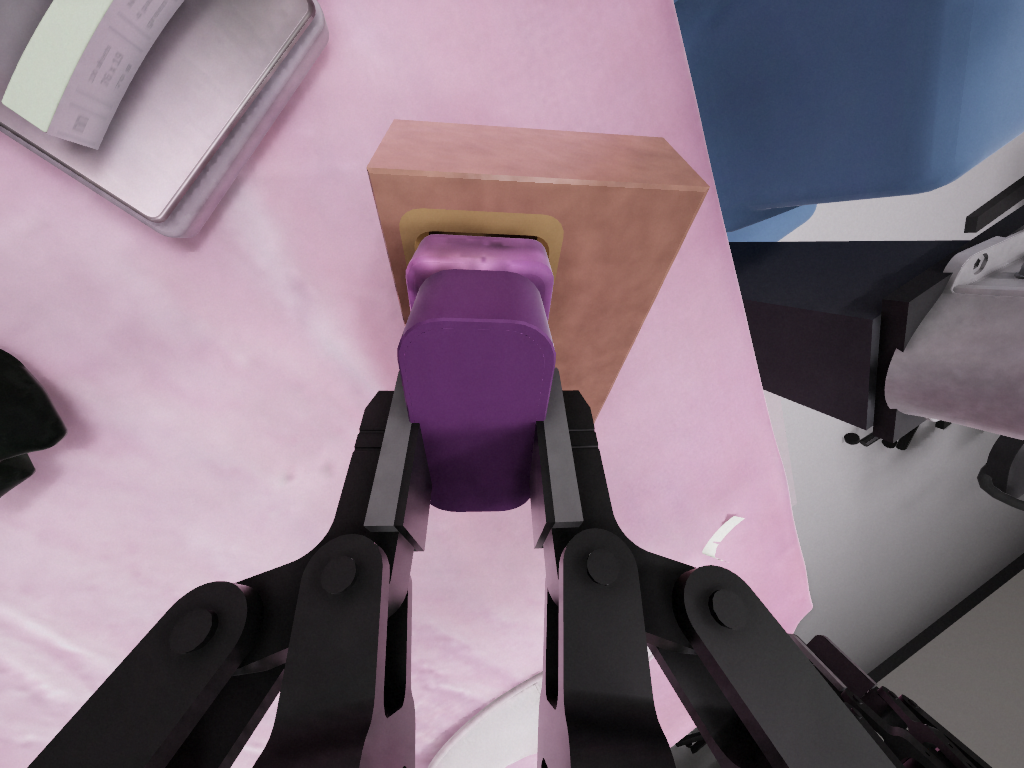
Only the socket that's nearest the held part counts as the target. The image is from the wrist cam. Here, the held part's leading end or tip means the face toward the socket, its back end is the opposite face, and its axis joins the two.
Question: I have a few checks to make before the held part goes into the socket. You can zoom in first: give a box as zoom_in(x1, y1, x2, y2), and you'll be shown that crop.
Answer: zoom_in(240, 70, 750, 580)
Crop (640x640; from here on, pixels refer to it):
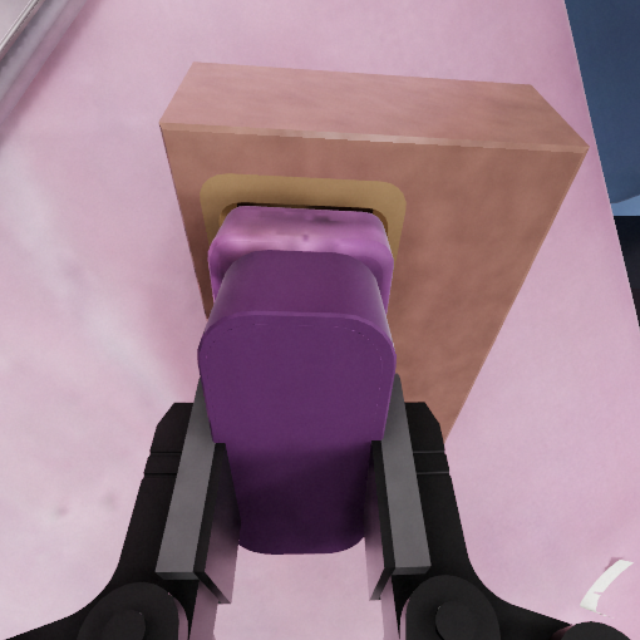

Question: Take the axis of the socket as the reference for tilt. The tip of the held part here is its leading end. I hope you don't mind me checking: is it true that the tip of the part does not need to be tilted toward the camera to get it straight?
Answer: No

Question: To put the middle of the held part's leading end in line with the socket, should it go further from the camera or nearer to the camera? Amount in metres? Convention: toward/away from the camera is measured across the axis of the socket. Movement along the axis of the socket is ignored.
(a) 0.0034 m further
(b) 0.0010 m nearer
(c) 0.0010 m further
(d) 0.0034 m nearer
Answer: a

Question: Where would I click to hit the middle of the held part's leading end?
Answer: (305, 340)

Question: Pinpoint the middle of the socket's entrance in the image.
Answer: (304, 325)

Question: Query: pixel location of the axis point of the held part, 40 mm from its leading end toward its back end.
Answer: (301, 465)

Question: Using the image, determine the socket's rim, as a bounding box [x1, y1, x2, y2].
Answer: [215, 201, 391, 401]

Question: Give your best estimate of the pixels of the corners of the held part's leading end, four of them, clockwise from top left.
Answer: (224, 202), (385, 210), (358, 431), (249, 430)

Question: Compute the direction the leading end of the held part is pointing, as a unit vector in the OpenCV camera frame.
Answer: [-0.05, -0.64, 0.76]

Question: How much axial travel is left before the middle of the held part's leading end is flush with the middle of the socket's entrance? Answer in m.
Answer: 0.0088 m

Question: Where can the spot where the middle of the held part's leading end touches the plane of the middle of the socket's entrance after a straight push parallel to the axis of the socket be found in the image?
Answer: (305, 316)

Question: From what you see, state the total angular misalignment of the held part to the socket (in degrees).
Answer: 12°
